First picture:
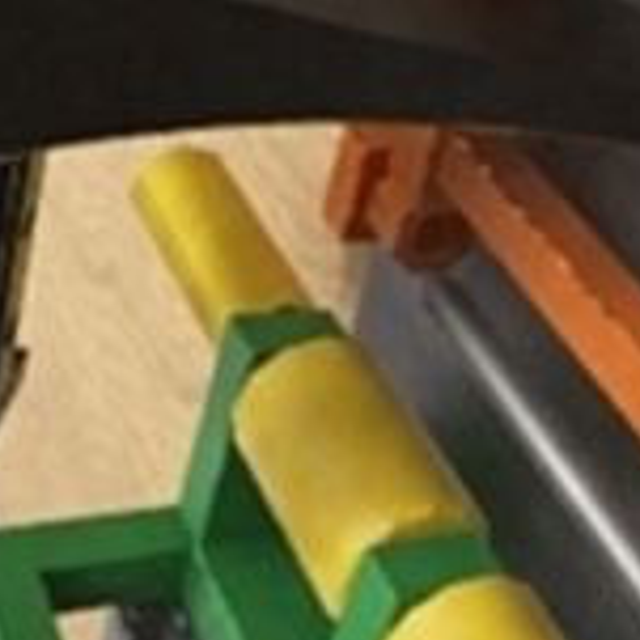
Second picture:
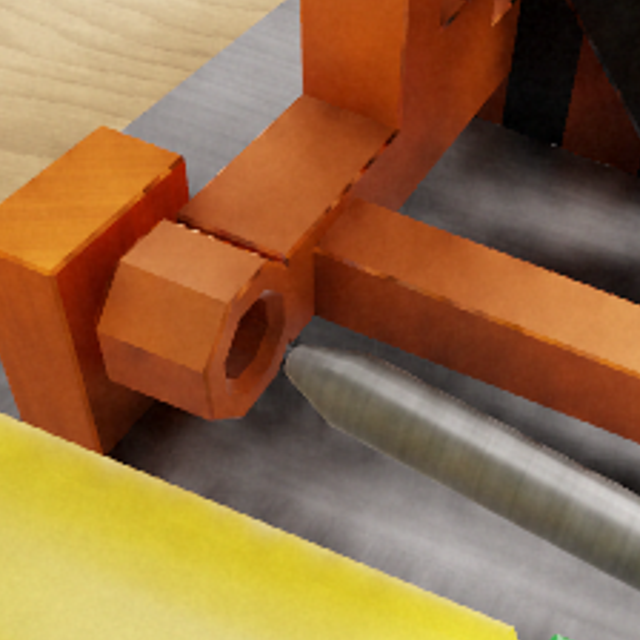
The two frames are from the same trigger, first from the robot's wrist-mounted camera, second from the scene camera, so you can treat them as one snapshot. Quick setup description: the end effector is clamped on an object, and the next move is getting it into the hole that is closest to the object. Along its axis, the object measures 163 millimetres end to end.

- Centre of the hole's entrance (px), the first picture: (439, 236)
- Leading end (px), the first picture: (427, 274)
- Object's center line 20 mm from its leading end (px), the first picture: (499, 374)
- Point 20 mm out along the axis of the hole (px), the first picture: (506, 322)
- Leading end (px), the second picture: (292, 358)
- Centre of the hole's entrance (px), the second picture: (254, 343)
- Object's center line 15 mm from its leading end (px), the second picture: (469, 452)
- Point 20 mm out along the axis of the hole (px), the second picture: (488, 436)
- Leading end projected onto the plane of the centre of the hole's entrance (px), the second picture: (232, 334)
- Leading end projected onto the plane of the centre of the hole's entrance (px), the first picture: (411, 254)
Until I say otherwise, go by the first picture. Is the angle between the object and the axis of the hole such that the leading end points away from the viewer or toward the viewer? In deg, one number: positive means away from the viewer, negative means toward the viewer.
-6
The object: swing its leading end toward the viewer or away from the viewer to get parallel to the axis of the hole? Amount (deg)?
6° away
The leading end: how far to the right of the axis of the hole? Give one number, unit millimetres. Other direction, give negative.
-4.4
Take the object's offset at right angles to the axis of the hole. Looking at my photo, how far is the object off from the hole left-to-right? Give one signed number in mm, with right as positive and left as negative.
-4.4 mm
